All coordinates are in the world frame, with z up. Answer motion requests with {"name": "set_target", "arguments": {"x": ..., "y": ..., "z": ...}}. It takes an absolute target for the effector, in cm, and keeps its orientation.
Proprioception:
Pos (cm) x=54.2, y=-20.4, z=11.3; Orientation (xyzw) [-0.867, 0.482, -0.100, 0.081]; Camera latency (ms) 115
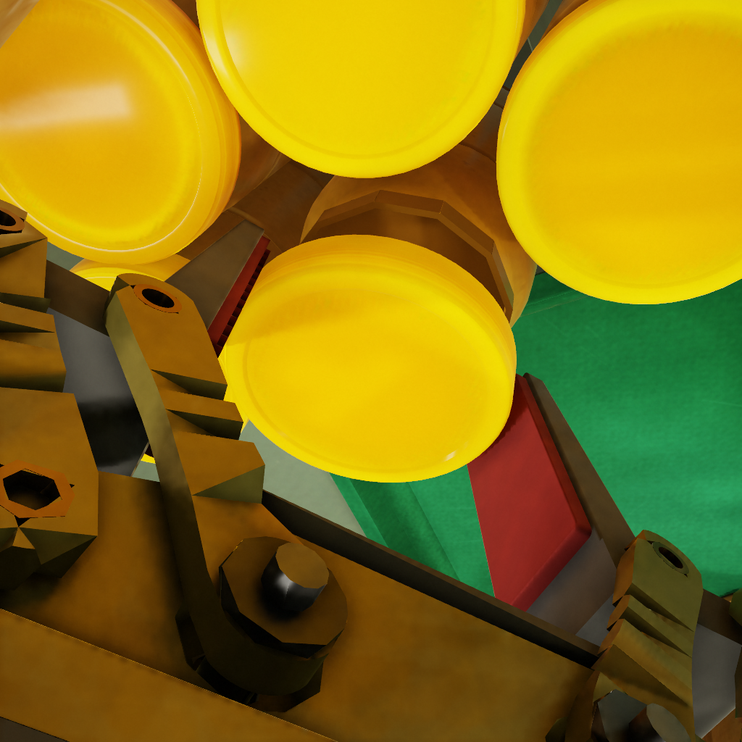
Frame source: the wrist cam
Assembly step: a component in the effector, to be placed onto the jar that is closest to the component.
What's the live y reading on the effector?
-20.4
